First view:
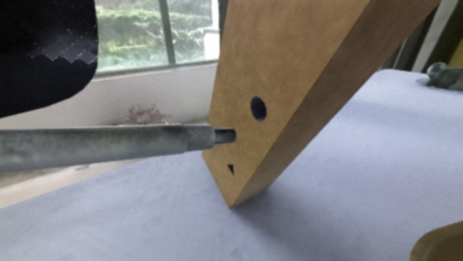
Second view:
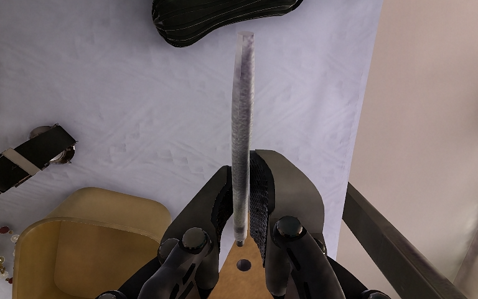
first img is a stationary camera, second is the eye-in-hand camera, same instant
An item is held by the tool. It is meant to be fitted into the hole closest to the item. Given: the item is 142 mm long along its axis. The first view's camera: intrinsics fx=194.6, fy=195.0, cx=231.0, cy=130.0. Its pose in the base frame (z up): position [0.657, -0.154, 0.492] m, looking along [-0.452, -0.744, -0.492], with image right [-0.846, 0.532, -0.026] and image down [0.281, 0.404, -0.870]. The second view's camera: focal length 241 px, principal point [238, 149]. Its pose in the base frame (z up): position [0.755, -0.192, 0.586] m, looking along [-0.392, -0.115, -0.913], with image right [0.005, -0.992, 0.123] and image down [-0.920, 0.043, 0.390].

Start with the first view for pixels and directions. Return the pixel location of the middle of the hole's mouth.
[258, 109]
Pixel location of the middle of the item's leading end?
[231, 135]
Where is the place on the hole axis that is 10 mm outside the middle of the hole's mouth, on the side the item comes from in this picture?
[238, 115]
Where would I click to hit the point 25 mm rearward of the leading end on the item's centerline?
[168, 139]
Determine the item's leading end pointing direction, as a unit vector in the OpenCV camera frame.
[0.80, -0.03, 0.60]
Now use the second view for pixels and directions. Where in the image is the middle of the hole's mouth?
[244, 265]
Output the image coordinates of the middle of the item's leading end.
[240, 243]
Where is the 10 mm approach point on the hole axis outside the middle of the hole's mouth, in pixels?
[244, 254]
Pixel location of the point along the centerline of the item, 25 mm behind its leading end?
[240, 223]
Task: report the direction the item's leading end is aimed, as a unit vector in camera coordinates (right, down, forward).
[-0.01, 0.77, 0.64]
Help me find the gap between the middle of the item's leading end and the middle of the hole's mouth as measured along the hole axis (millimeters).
14.7
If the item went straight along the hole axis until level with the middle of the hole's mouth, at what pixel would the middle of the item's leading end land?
[239, 258]
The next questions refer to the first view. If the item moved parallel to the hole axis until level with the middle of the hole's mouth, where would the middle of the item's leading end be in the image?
[260, 125]
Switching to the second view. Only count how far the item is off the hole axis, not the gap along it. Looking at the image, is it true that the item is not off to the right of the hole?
Yes
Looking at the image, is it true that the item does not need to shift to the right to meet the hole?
No
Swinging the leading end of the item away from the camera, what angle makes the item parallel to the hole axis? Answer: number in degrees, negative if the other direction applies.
-17
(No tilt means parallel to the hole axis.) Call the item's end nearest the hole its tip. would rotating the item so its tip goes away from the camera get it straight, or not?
no
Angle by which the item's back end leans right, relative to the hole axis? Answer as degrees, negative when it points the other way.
1
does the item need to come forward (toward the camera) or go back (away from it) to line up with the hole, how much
forward, 6.4 mm
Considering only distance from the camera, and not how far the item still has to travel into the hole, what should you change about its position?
Move it closer to the camera
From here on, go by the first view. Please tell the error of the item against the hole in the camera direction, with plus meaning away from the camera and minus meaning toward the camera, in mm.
+1.8 mm
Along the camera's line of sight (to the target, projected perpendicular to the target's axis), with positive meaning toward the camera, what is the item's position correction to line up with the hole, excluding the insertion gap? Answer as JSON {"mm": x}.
{"mm": 1.8}
